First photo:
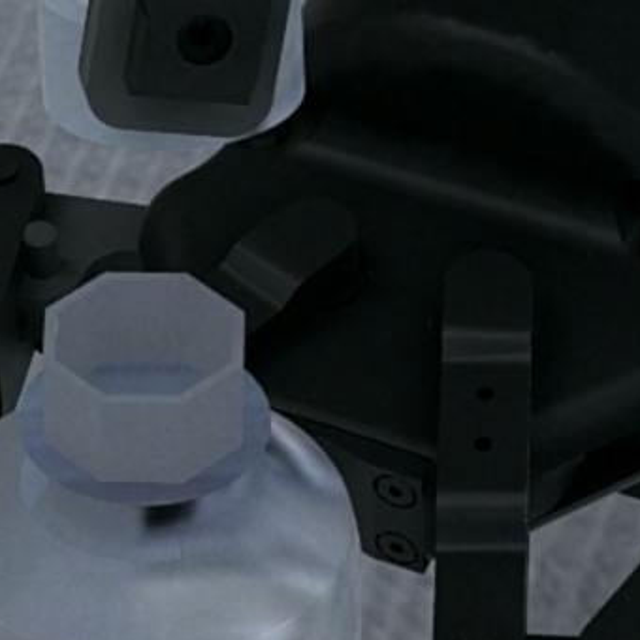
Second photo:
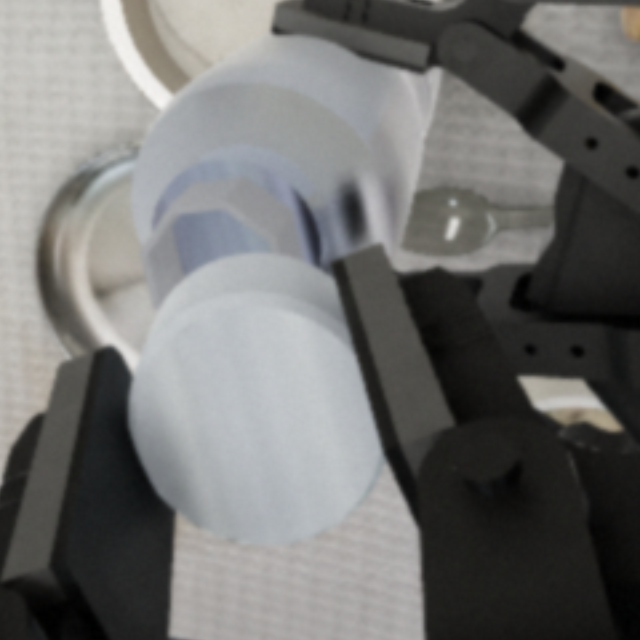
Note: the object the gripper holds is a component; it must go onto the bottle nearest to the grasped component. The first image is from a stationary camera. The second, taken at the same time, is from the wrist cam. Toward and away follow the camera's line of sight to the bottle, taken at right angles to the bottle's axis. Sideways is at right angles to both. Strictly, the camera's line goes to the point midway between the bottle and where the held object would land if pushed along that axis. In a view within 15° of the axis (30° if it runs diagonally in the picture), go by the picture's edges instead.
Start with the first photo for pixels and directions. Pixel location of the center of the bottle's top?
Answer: [144, 335]
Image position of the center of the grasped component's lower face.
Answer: [173, 93]
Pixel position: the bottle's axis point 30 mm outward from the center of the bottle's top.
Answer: [144, 141]
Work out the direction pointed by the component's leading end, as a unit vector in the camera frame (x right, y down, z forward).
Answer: [0.04, 0.86, 0.50]
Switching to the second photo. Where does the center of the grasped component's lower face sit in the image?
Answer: [261, 366]
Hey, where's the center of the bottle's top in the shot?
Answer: [212, 274]
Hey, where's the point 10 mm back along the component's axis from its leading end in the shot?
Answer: [258, 400]
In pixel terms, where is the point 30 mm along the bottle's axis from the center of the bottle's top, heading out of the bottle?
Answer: [151, 364]
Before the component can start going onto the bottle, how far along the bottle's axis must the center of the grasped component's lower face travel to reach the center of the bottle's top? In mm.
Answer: 26.3 mm
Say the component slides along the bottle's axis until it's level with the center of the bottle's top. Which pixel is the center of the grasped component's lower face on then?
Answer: [299, 284]
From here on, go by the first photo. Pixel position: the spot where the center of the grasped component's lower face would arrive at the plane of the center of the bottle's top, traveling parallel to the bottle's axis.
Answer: [172, 262]
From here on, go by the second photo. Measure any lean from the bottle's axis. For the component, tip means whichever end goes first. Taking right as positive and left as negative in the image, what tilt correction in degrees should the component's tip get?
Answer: 7°
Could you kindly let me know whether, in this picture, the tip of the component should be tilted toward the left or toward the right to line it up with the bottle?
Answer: The tip should be tilted toward the right.
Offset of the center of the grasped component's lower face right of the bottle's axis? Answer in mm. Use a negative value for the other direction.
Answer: 12.8
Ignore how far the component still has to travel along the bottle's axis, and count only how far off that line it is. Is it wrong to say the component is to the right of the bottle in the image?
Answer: No
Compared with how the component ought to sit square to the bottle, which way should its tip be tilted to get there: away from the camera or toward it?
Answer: Toward it
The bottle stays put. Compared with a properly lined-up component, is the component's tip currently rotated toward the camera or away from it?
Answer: The tip is rotated 11° away from the camera.
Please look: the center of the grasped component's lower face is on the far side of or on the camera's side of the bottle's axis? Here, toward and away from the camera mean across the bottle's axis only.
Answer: camera's side
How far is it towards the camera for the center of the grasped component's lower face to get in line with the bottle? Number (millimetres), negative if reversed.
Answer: -6.6
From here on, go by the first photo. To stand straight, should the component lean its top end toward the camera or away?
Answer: toward
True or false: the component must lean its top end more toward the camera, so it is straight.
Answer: True
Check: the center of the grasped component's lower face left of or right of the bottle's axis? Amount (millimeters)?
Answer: 3.4 mm right
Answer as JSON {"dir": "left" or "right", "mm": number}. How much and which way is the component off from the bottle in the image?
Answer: {"dir": "right", "mm": 3.4}
